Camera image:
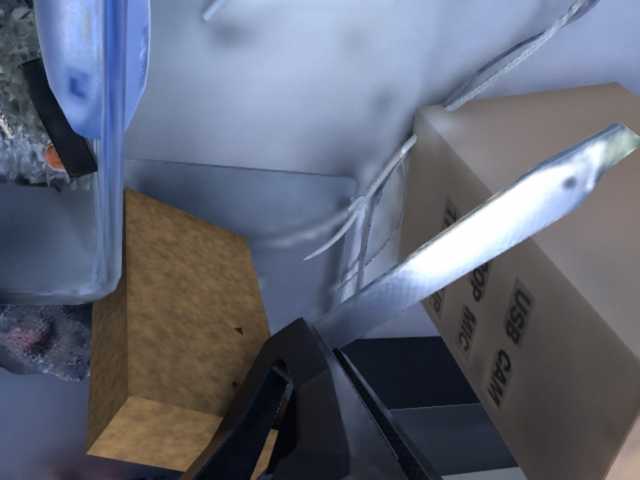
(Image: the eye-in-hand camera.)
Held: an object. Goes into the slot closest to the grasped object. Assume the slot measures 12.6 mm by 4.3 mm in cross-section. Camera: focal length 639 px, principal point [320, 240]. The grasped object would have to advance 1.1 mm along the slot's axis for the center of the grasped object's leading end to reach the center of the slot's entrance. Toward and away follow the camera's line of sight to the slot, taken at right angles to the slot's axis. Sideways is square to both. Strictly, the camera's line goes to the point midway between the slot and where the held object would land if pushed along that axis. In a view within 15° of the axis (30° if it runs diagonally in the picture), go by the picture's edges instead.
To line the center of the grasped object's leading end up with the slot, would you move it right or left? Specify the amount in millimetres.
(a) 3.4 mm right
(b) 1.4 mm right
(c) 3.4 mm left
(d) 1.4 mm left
b

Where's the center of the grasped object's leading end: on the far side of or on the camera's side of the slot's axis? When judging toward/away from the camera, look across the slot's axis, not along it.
far side

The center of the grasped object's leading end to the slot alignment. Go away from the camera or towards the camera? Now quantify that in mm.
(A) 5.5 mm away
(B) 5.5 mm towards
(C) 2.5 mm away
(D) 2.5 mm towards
D

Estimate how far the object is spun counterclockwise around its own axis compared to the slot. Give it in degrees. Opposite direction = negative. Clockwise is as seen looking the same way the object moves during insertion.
-13

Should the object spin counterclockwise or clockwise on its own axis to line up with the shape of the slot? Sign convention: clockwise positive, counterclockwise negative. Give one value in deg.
-13

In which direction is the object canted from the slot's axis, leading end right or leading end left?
left
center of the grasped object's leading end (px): [253, 382]
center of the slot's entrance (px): [251, 392]
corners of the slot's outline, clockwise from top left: [231, 381], [268, 391], [271, 403], [233, 393]
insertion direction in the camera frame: [-0.58, 0.71, 0.39]
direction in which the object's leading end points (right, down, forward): [-0.78, 0.54, 0.32]
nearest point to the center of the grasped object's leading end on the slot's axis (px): [254, 389]
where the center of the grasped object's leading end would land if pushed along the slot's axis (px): [251, 385]
